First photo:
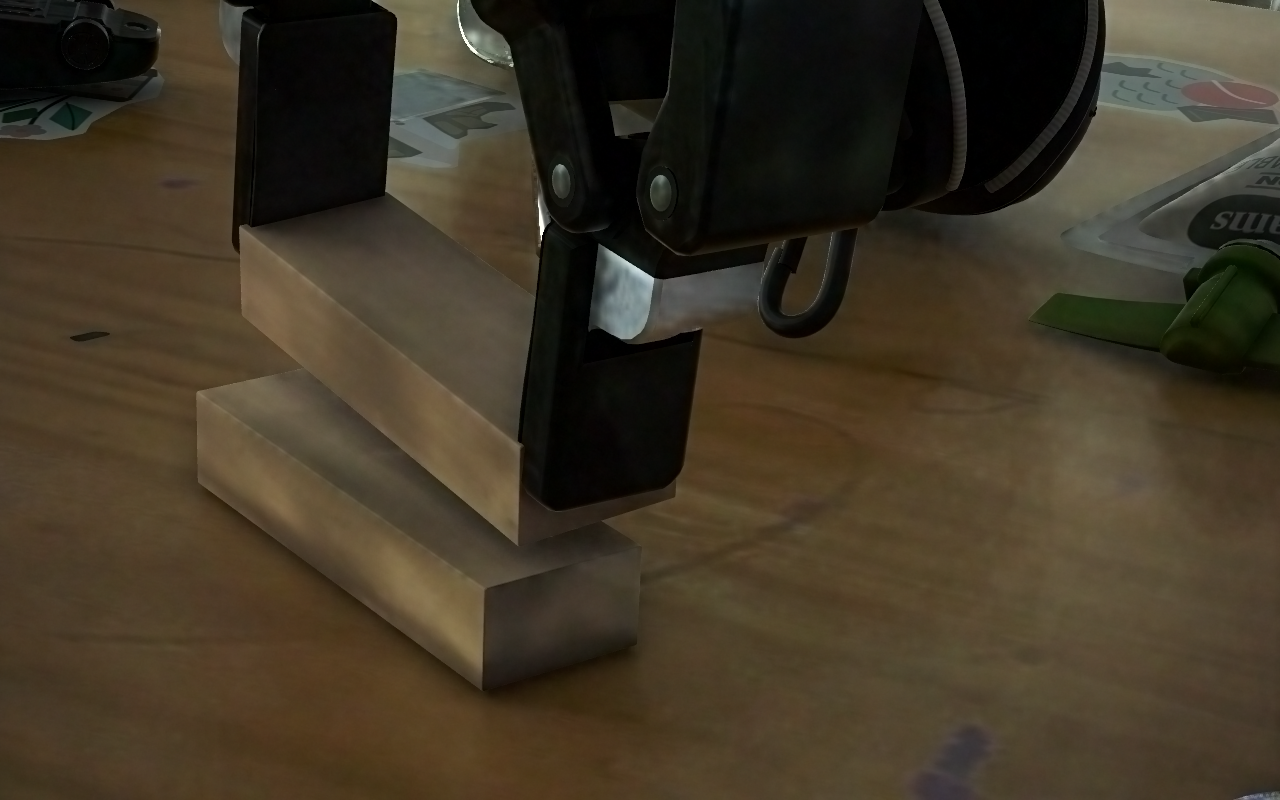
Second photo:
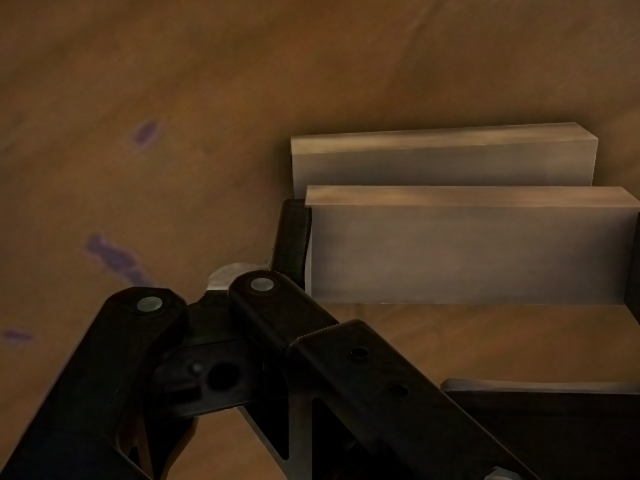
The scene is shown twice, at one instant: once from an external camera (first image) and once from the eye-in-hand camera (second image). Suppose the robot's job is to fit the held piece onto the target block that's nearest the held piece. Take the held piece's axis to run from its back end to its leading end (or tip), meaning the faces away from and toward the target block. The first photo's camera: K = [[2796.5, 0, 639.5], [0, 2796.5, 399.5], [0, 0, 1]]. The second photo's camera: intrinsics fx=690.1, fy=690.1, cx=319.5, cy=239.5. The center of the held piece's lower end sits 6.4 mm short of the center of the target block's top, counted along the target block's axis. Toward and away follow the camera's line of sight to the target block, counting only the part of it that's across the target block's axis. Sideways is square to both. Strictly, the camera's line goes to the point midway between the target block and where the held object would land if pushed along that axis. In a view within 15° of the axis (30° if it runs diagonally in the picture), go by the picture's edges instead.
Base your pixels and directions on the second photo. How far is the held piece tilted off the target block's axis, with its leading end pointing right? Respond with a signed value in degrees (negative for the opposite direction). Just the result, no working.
2
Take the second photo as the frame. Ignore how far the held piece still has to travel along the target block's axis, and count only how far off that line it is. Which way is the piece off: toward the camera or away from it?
Away from the camera, 8.5 mm.
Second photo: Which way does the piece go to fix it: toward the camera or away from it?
Toward the camera, 8.5 mm.
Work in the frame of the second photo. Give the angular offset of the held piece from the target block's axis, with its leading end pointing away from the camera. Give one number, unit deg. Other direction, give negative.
6
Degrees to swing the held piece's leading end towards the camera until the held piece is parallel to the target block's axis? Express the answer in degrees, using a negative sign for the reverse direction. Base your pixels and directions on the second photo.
6
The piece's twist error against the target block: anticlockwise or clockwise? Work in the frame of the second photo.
The twist error is clockwise.
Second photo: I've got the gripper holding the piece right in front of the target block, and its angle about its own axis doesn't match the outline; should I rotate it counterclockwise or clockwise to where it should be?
Rotate it 2° counterclockwise.
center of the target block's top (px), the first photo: [407, 463]
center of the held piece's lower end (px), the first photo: [447, 402]
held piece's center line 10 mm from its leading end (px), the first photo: [447, 337]
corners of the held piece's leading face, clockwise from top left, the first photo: [240, 316], [387, 279], [676, 498], [518, 548]
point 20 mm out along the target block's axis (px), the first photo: [409, 327]
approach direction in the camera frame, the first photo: [-0.04, 0.92, 0.38]
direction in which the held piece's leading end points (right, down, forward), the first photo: [-0.04, 0.88, 0.47]
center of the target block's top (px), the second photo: [444, 193]
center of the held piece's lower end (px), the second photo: [459, 233]
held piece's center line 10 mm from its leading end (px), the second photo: [466, 248]
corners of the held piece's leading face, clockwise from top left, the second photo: [306, 185], [621, 186], [605, 278], [307, 276]
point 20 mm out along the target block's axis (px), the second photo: [464, 226]
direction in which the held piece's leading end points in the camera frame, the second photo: [0.02, -0.38, 0.93]
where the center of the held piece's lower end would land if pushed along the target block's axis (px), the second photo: [453, 222]
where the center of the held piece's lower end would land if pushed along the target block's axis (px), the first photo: [446, 444]
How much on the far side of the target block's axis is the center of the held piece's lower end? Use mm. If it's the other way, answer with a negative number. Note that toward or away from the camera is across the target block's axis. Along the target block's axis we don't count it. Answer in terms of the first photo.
6.8
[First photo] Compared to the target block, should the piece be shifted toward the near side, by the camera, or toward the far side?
Toward the near side, 6.8 mm.
